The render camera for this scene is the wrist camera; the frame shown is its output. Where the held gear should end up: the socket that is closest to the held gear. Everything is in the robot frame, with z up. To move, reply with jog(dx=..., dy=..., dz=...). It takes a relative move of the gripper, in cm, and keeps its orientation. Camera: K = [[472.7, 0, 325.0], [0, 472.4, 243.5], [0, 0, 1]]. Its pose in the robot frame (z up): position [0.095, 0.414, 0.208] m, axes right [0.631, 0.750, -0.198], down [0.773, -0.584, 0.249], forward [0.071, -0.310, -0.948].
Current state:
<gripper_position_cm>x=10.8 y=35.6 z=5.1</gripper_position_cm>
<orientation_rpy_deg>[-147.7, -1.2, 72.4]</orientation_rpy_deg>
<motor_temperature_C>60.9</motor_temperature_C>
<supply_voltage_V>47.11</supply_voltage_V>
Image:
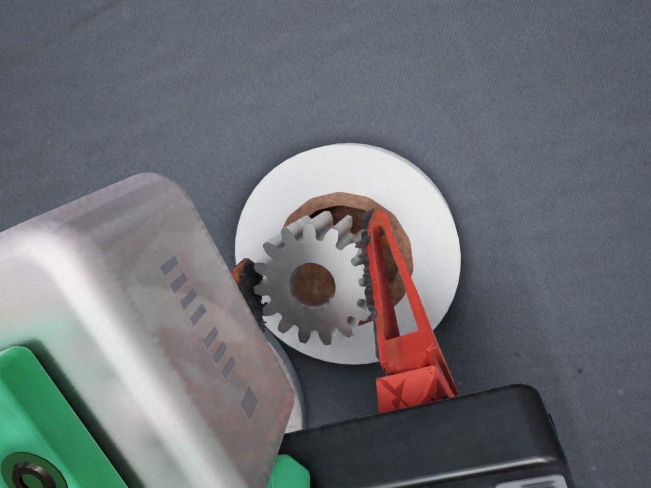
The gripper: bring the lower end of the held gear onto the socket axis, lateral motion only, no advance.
jog(dx=0.4, dy=-0.2, dz=0.0)
